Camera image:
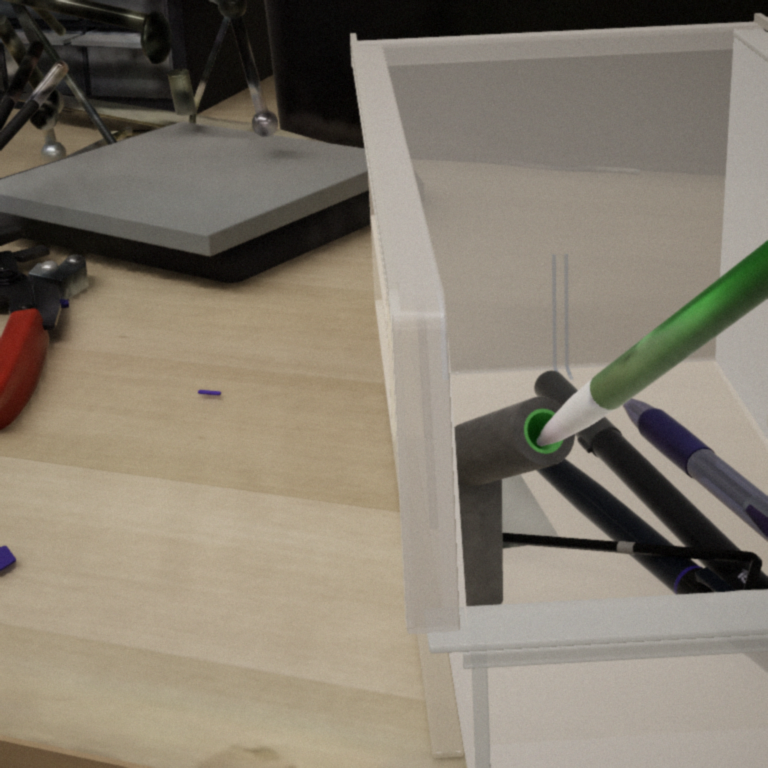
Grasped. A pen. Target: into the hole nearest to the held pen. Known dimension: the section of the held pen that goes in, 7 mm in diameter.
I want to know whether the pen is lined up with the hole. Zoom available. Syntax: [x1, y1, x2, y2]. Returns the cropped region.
[440, 360, 590, 510]
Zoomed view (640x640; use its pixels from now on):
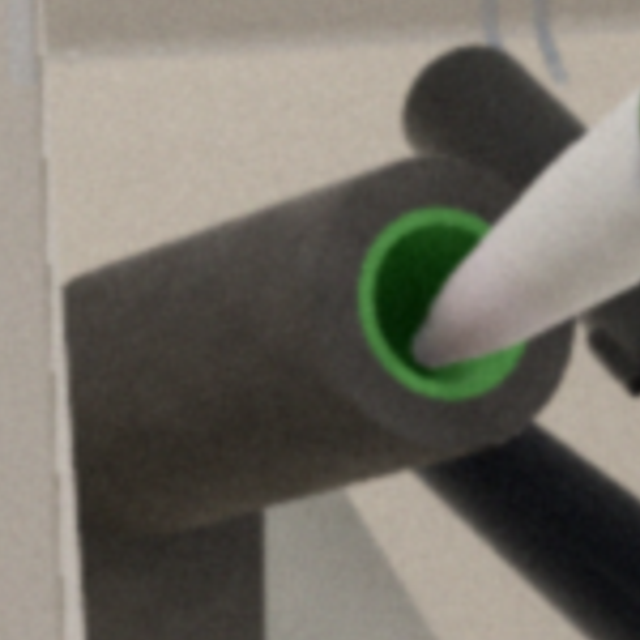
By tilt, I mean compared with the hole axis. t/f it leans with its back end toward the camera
false
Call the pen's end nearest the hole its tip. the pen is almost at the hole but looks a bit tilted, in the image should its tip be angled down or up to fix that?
its tip should be angled up.
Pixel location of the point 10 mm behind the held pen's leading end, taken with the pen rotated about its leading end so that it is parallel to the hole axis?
[506, 330]
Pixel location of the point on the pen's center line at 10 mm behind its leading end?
[506, 290]
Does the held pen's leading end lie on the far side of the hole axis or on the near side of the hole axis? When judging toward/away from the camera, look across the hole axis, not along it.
Near side
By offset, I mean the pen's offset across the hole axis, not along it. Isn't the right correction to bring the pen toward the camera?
No
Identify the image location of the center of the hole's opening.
[445, 303]
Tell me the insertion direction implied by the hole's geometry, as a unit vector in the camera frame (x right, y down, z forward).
[-0.37, 0.17, 0.91]
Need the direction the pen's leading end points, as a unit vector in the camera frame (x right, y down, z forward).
[-0.38, 0.38, 0.84]
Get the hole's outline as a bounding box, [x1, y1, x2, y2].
[373, 223, 516, 382]
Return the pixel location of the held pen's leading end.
[419, 356]
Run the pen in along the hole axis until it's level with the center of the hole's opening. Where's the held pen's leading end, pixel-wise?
[400, 362]
